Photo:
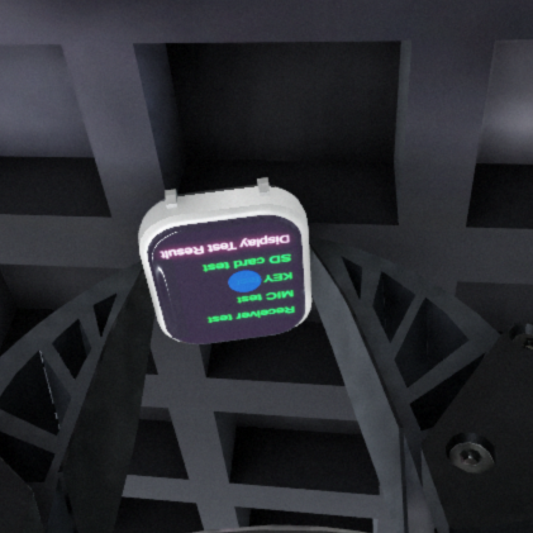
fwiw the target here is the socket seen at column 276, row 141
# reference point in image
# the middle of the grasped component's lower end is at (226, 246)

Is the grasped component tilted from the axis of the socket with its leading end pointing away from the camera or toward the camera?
away
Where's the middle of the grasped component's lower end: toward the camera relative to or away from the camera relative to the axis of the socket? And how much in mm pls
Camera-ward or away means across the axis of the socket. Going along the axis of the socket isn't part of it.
27.3 mm away
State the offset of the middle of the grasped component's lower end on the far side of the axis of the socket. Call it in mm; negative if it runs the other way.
+27.3
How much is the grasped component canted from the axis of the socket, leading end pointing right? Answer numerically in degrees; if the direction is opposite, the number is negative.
-12
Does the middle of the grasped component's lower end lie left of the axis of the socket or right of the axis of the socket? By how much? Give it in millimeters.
7.7 mm left
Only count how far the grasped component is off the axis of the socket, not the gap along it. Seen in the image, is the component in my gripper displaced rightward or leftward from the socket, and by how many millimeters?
Leftward, 7.7 mm
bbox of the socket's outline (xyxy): [131, 39, 413, 225]
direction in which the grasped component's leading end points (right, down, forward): [-0.09, -0.59, 0.80]
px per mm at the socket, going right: 4.5
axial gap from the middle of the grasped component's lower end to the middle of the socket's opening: 9.1 mm
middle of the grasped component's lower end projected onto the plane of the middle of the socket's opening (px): (231, 217)
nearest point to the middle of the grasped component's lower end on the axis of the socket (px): (272, 170)
